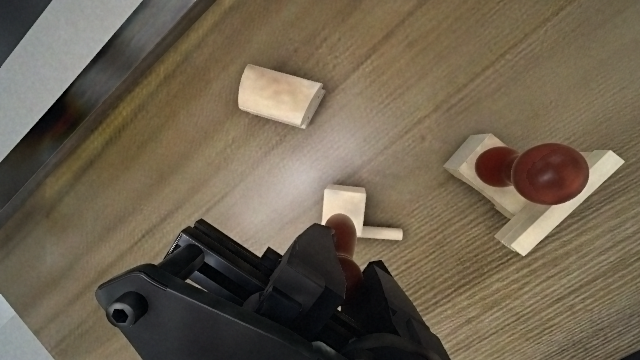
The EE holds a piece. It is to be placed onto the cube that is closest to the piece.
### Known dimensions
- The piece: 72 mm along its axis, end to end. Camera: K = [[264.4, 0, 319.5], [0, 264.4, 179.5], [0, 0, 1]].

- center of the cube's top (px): [343, 213]
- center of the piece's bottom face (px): [339, 226]
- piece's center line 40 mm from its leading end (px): [339, 254]
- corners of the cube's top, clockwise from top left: [324, 189], [366, 194], [361, 236], [320, 231]
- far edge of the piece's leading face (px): [337, 239]
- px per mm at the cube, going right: 1.5
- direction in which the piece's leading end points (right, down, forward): [0.07, -0.15, 0.99]
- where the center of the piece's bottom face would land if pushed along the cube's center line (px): [341, 217]
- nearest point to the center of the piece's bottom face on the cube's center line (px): [341, 221]

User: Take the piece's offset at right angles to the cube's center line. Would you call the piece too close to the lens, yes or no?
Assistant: No

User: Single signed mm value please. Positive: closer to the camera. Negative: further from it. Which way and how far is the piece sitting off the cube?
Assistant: -3

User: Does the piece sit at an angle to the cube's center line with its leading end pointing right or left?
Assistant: left

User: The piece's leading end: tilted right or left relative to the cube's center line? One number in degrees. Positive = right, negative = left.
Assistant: -4
